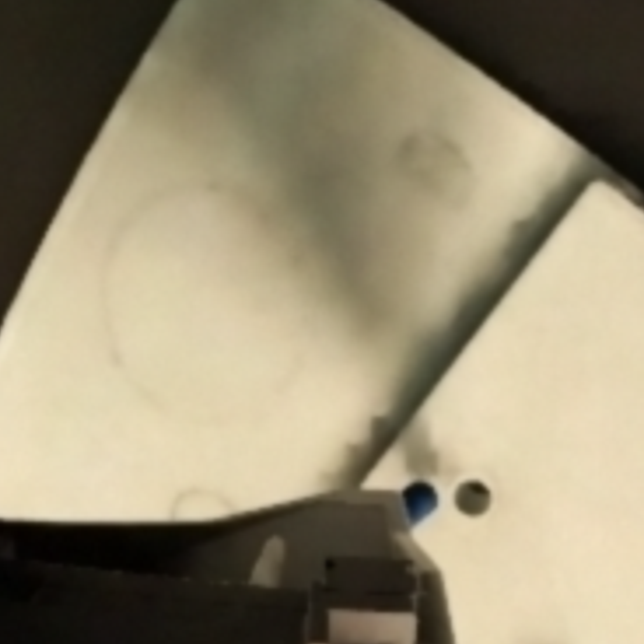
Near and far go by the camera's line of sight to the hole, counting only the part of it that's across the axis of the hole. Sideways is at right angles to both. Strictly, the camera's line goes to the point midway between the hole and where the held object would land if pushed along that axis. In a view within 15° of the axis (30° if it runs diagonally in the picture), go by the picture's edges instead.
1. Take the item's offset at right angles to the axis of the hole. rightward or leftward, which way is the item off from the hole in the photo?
leftward
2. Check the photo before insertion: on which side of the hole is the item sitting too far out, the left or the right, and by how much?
The left, 9.9 mm
